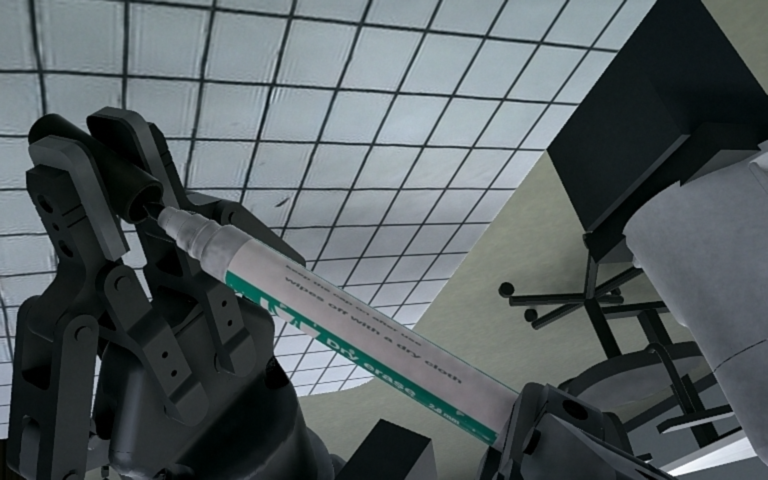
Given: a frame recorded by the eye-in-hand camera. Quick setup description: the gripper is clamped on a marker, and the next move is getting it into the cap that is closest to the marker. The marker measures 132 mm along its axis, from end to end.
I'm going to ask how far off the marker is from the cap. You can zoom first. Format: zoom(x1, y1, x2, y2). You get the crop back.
zoom(100, 160, 210, 270)
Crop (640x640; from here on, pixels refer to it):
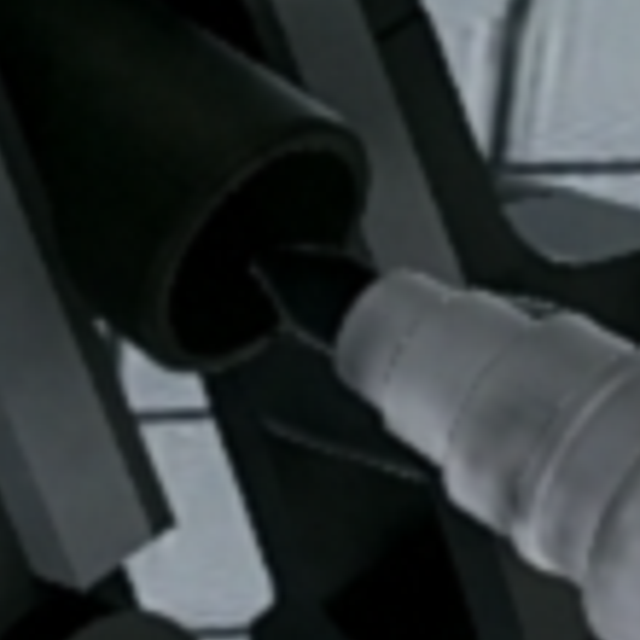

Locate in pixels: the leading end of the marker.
[260, 255]

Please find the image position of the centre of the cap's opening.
[263, 252]

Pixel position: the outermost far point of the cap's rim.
[314, 288]

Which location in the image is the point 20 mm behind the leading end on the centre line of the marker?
[562, 435]

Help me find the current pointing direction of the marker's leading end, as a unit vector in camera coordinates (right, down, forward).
[-0.85, -0.48, 0.22]

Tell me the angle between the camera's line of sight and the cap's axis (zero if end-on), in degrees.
61°

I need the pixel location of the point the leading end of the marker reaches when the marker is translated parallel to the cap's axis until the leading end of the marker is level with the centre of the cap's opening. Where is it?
[248, 246]

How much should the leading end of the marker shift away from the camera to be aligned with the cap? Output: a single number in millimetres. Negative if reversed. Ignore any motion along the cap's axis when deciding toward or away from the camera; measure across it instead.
+1.6

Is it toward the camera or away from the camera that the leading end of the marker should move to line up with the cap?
away
